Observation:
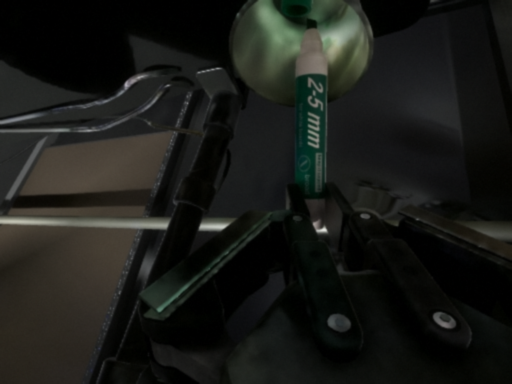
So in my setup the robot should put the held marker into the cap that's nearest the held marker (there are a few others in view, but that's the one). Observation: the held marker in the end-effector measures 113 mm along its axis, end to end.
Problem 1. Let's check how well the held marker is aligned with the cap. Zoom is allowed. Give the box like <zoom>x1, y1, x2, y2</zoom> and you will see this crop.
<zoom>260, 0, 360, 100</zoom>
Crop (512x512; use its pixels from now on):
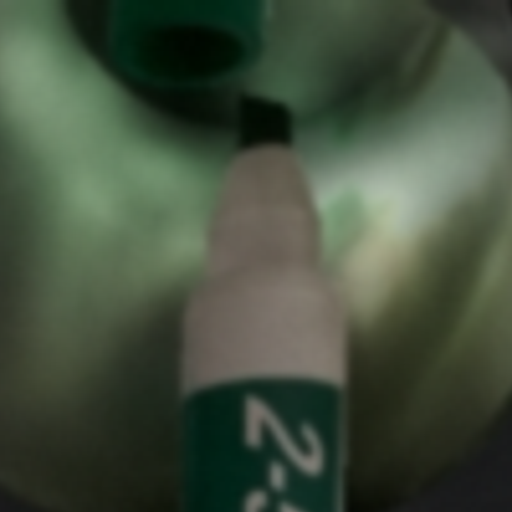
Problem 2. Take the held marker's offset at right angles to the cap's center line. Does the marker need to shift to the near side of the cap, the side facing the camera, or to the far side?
far
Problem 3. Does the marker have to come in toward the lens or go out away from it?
out
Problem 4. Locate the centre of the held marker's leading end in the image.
(259, 94)
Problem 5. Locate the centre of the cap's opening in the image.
(186, 53)
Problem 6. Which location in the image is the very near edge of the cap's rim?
(186, 24)
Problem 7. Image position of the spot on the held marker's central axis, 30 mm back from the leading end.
(256, 393)
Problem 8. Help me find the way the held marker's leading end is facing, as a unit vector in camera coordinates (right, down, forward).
[-0.01, -0.99, -0.10]
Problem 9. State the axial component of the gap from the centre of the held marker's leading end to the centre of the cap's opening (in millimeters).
5.5 mm
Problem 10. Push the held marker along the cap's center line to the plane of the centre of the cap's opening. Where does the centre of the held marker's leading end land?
(263, 37)
